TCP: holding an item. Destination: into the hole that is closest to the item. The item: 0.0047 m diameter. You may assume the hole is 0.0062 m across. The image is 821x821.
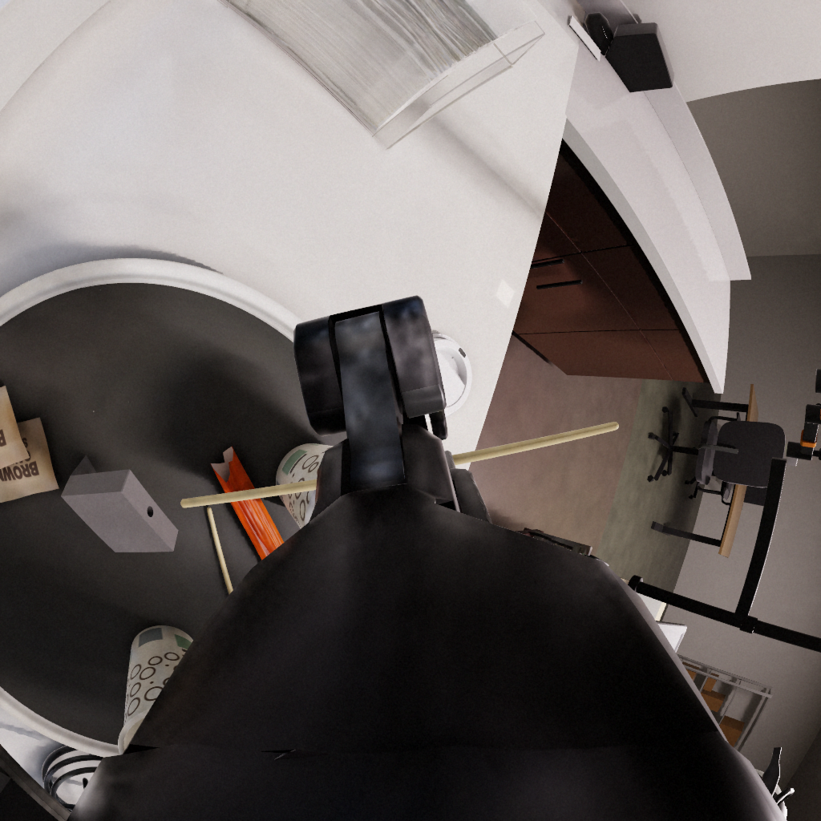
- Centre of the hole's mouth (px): [150, 511]
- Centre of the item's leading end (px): [182, 503]
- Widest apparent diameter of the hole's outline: 11 px
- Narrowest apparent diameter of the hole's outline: 6 px
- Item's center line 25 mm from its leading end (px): [218, 498]
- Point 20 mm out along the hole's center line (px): [179, 509]
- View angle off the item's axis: 49°
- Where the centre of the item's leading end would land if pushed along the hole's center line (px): [151, 505]
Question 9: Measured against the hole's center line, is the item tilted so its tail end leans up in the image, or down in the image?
Up
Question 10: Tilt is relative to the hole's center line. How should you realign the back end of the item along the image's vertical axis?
Tilt it down
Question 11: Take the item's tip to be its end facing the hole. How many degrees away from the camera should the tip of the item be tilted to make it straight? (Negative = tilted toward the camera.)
-10°
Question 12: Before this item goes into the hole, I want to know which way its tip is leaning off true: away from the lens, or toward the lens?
Away from the lens
